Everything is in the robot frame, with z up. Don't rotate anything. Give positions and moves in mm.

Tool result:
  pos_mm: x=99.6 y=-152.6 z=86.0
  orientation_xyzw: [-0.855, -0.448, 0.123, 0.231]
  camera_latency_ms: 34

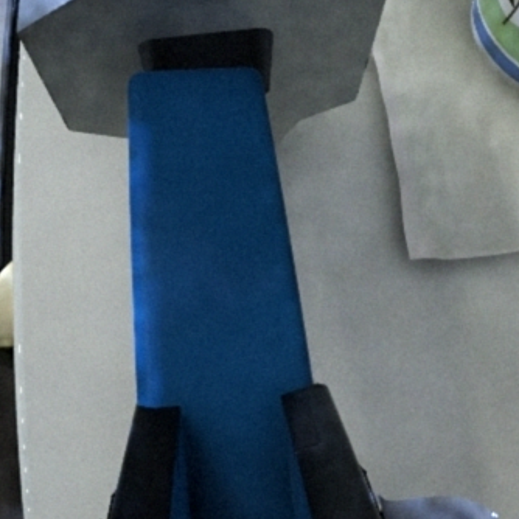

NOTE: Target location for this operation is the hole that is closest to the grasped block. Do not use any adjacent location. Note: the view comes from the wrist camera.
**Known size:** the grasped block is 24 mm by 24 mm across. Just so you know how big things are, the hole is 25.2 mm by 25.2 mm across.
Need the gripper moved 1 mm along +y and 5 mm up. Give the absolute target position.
x=99.6 y=-151.6 z=91.0
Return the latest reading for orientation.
[-0.855, -0.448, 0.123, 0.231]
